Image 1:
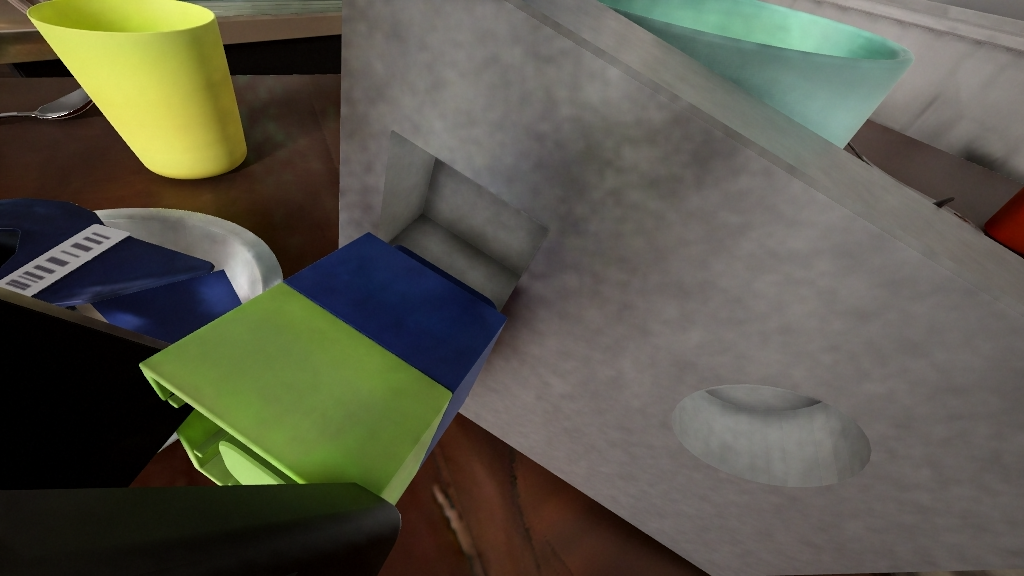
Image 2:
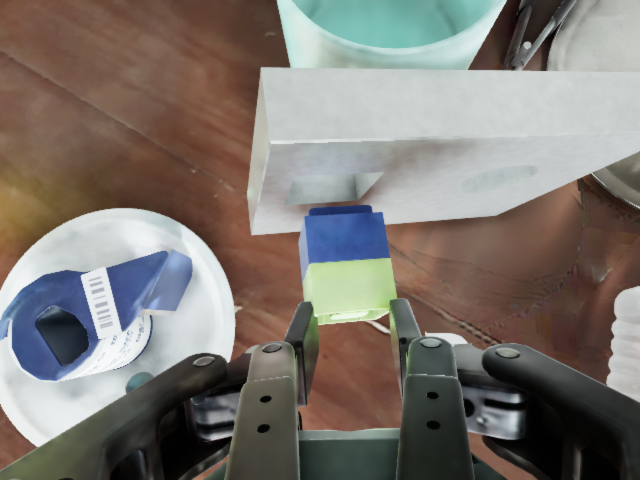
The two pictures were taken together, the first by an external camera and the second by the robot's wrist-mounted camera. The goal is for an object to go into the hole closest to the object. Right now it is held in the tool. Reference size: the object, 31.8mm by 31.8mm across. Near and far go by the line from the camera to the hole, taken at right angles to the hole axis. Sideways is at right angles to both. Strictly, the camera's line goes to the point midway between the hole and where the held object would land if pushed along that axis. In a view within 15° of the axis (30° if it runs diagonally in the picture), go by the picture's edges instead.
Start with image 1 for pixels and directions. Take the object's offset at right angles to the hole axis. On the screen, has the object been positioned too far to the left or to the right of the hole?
It has been positioned too far to the right.

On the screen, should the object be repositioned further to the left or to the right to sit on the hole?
It should be repositioned further to the left.

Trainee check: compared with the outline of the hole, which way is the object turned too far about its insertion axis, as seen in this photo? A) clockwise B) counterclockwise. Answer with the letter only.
B

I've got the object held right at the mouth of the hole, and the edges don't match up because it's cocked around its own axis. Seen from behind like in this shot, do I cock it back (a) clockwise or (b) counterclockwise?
a

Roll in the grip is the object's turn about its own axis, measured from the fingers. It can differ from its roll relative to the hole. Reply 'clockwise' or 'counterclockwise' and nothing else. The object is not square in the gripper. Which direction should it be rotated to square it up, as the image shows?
counterclockwise

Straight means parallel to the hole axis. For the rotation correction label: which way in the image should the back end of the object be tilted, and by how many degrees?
Right, 4°

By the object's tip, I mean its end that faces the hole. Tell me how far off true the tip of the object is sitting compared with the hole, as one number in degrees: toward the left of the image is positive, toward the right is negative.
-4°

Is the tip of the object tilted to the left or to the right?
The tip is tilted to the right.

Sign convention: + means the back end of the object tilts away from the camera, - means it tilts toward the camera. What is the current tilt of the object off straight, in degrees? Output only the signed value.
-6

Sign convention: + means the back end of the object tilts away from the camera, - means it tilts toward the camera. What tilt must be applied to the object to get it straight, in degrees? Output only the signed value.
+6

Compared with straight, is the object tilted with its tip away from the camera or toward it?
It's tilted with its tip away from the camera.

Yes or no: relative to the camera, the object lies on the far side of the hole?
Yes

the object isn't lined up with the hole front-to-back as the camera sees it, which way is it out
back, away from the camera

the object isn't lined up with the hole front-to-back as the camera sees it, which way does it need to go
forward, toward the camera
